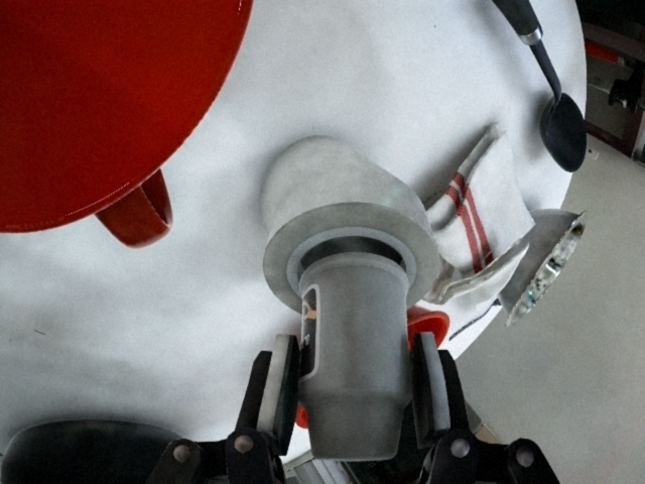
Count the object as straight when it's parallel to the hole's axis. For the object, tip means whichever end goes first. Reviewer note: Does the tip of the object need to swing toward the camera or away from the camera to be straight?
The tip needs to swing 5.0° away from the camera.
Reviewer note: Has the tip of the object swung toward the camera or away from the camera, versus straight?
The tip has swung 5.0° toward the camera.
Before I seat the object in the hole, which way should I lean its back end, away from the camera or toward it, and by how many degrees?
Toward the camera, by 5.0 degrees.
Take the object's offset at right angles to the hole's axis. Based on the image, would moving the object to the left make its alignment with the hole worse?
No
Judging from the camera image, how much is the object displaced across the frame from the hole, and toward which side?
0.8 mm toward the right
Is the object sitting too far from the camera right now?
Yes
